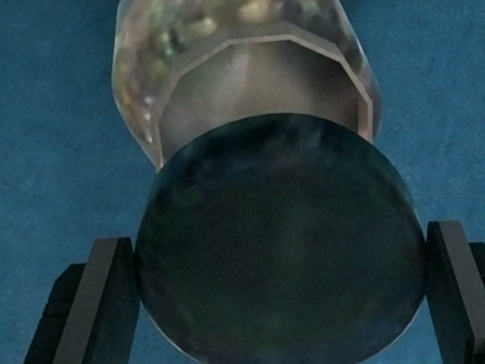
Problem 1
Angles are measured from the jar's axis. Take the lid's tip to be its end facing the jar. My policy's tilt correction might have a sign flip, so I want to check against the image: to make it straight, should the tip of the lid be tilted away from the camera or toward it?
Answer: The tip should be tilted away from the camera.

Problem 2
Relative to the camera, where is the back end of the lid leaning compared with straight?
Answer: Away from the camera

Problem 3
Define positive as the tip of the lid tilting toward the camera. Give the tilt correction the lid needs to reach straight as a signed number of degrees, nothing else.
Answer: -2

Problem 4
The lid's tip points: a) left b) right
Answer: b

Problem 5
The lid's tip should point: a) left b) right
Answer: a

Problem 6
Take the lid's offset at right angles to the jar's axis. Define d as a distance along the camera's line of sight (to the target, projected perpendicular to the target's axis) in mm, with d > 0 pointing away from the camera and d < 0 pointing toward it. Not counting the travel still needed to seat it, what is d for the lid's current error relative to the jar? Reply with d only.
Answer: 9

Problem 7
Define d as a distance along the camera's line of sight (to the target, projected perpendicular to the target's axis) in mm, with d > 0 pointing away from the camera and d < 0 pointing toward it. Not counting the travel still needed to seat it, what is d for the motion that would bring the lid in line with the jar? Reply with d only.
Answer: -9

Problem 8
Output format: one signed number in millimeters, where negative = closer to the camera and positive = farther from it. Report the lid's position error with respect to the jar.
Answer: 9
